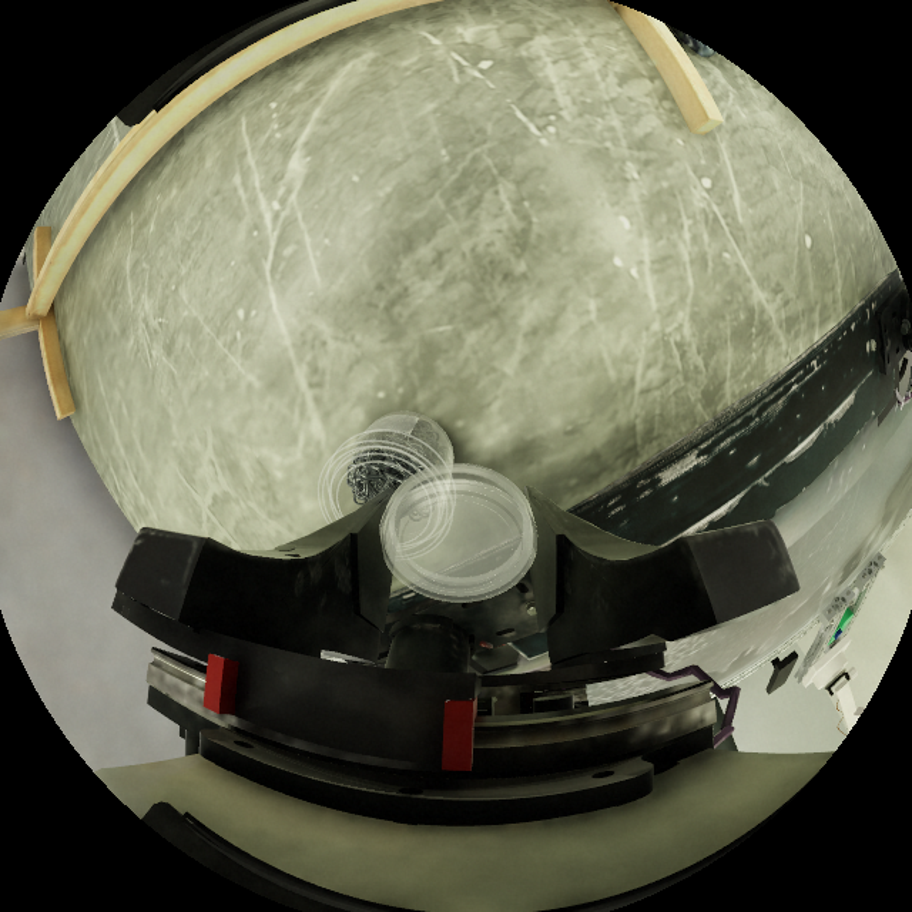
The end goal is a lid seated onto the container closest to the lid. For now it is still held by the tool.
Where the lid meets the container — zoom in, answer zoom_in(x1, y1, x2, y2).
zoom_in(280, 320, 700, 740)
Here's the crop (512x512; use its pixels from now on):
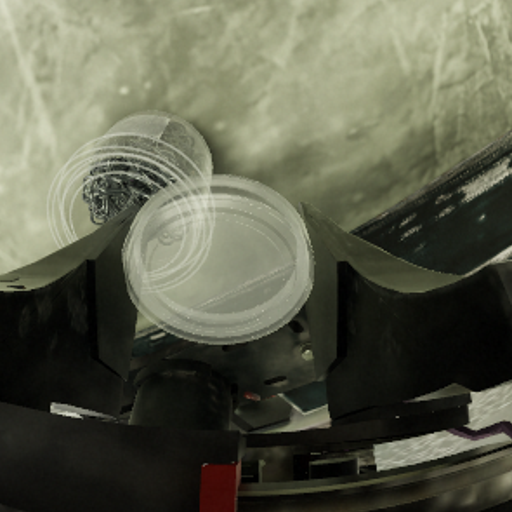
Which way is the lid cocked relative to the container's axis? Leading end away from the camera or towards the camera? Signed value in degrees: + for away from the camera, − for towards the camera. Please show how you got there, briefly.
If it were straight, the lid would be seen about 36° from end-on
It's seen about 36° from end-on
Its tail end leans 36 - 36 = 0°
So: 0
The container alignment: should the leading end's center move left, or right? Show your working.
Leading end at [218, 256], container at [125, 228]
Gap along the axis ≈ 7.0 mm
Pushed straight on, it lands at [219, 244]
Its miss has a component of 95.6 px right
Scale that way ≈ 2.97 px/mm
Offset = 95.6 / 2.97 = 32.2 mm
So: left
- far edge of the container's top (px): [115, 280]
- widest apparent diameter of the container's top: 141 px
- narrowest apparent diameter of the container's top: 114 px
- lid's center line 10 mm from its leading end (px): [217, 275]
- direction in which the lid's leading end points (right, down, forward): [0.05, -0.39, 0.92]
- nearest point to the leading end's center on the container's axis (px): [120, 239]
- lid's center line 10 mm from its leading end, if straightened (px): [216, 276]
